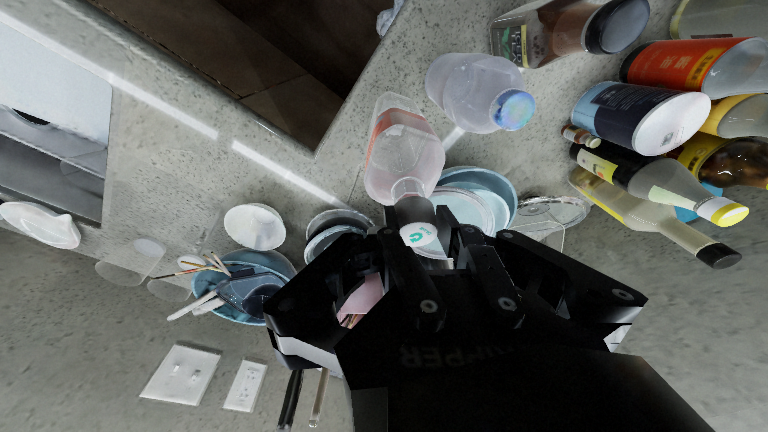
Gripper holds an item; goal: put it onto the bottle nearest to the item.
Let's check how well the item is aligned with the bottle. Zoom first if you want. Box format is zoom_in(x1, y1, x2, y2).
zoom_in(350, 140, 470, 260)
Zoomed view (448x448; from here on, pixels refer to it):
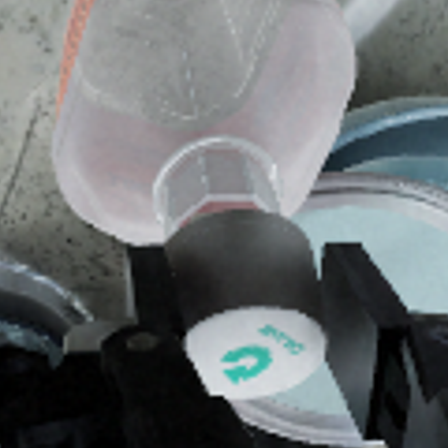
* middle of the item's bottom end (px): [232, 265]
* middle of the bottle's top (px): [225, 244]
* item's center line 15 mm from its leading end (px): [241, 322]
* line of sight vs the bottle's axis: 34°
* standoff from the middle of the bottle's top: 20 mm
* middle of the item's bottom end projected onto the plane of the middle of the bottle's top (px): [221, 214]

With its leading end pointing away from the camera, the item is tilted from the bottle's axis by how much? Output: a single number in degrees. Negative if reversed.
-13

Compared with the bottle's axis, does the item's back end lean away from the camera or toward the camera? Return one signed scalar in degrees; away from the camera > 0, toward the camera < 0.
13

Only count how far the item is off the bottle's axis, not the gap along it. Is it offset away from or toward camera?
Toward

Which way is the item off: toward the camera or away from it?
Toward the camera, 8 mm.

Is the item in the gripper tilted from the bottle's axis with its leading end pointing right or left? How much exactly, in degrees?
right, 2°
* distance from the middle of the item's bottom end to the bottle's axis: 8 mm
